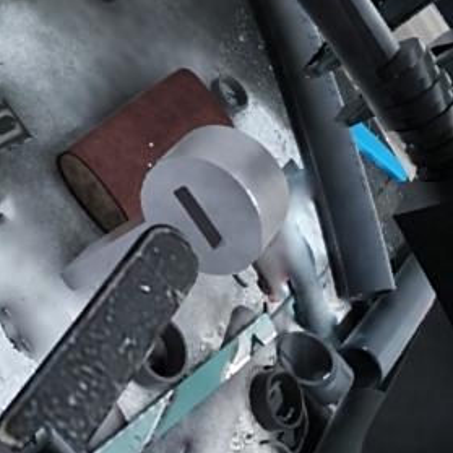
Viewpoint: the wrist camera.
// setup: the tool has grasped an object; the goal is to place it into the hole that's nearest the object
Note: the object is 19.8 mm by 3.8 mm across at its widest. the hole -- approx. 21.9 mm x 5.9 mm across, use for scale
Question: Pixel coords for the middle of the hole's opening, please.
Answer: [199, 217]
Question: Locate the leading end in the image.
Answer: [182, 238]
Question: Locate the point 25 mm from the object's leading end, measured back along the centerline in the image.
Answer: [143, 292]
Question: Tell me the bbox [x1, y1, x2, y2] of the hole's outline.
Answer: [172, 184, 227, 250]
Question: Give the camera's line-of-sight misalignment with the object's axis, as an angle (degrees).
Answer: 44
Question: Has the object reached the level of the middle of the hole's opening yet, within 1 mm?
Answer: no
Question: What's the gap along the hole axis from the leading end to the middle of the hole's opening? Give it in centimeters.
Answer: 1.60 cm
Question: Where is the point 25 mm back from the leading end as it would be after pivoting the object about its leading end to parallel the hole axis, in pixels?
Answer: [137, 287]
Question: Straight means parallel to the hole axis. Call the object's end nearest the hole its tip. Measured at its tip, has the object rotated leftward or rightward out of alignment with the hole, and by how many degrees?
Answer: Leftward, 5°
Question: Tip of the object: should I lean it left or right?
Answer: Right.
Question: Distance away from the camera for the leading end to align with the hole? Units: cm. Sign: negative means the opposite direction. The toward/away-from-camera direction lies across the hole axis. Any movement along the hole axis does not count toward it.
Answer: 0.41
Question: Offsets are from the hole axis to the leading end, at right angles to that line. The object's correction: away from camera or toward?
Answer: Away from the camera.
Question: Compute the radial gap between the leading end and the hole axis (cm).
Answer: 0.41
